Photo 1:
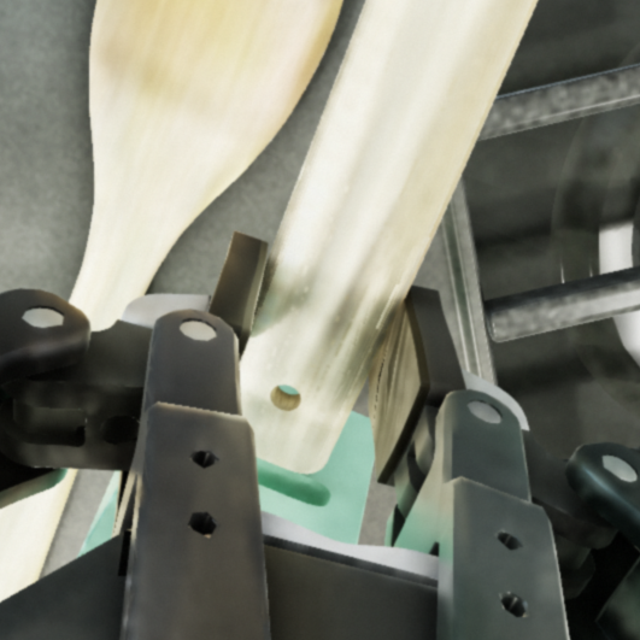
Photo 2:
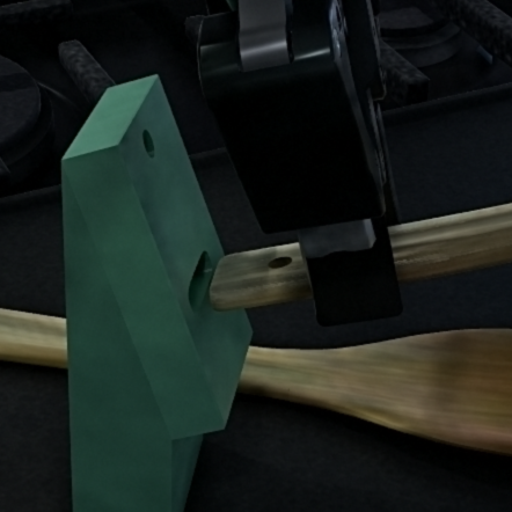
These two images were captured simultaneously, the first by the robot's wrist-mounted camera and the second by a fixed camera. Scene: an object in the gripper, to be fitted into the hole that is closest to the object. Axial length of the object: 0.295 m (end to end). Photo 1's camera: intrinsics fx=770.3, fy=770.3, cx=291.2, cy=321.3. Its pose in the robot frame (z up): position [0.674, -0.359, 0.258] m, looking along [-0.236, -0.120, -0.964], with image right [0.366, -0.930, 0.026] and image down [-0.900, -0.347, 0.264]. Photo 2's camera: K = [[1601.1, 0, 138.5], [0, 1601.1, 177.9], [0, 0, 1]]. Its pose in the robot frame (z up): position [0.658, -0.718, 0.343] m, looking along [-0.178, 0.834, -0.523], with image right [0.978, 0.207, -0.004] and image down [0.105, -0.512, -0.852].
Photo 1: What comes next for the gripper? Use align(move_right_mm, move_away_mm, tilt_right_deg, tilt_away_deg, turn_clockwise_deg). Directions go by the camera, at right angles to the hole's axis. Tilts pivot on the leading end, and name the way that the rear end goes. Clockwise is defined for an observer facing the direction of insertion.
align(3.5, -3.2, 1, -1, 0)
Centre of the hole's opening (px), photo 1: (270, 475)
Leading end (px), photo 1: (263, 450)
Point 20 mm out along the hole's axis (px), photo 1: (299, 411)
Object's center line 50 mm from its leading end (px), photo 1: (339, 264)
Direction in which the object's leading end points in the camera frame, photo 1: [-0.30, 0.77, 0.56]
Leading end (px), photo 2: (216, 284)
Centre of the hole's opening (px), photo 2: (200, 281)
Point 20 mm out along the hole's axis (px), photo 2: (274, 263)
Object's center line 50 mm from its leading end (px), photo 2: (405, 242)
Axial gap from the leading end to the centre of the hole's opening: 2.7 mm
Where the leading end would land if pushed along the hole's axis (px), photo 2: (206, 286)
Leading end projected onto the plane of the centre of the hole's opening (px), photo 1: (260, 458)
